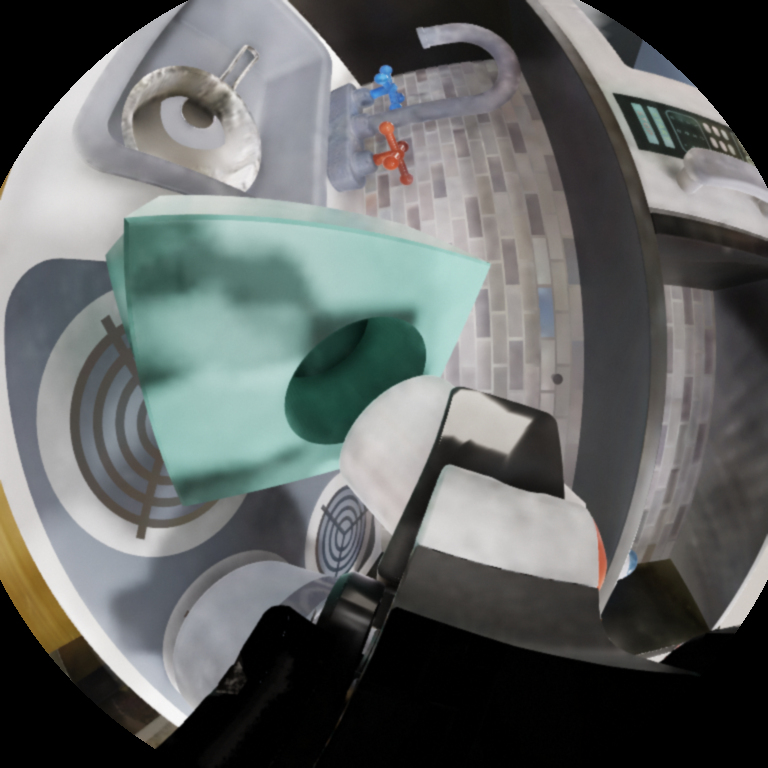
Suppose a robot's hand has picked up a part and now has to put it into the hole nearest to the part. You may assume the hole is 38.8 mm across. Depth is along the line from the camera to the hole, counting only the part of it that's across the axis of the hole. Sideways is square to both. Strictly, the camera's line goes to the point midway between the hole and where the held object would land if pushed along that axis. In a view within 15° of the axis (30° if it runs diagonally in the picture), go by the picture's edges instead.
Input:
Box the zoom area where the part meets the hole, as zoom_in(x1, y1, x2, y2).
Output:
zoom_in(160, 180, 460, 480)
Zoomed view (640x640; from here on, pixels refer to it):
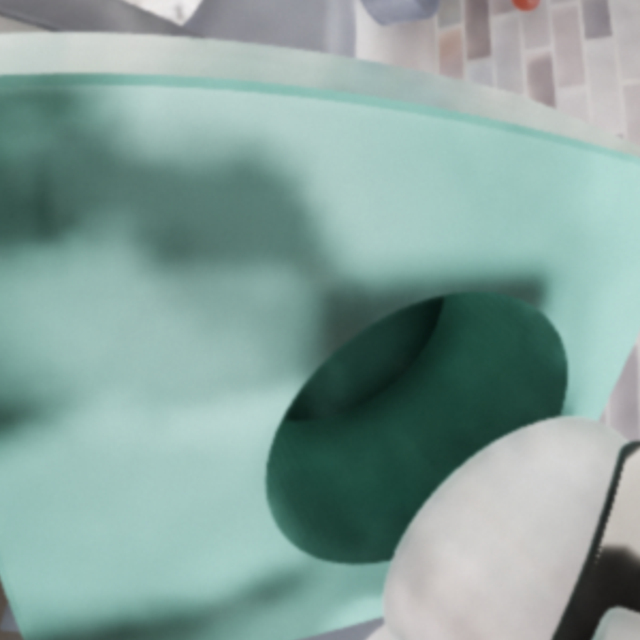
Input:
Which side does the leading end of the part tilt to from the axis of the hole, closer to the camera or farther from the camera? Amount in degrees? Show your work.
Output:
If it were straight, the part would be seen about 62° from end-on
It's seen about 59° from end-on
Its back end leans 62 - 59 = 3° closer to the camera, so its leading end points farther from the camera
Answer: farther, 3°
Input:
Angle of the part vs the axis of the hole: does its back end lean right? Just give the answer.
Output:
yes
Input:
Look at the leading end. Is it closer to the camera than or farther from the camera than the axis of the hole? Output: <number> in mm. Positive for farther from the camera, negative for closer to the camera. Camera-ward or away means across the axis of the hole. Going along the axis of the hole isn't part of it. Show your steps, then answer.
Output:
Leading end at (506, 538), hole at (430, 445)
Gap along the axis ≈ 9.5 mm
Pushed straight in, it lands at (465, 486)
Its miss has a component of 53.7 px farther from the camera
Scale that way ≈ 4.88 px/mm
Offset = 53.7 / 4.88 = 11.0 mm
Answer: 11.0
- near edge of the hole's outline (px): (349, 340)
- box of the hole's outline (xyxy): [265, 291, 567, 563]
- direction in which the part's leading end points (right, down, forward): [-0.58, -0.52, 0.63]
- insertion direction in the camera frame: [-0.52, -0.61, 0.60]
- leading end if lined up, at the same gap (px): (474, 502)
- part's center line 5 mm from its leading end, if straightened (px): (529, 568)
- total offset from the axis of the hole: 11.0 mm
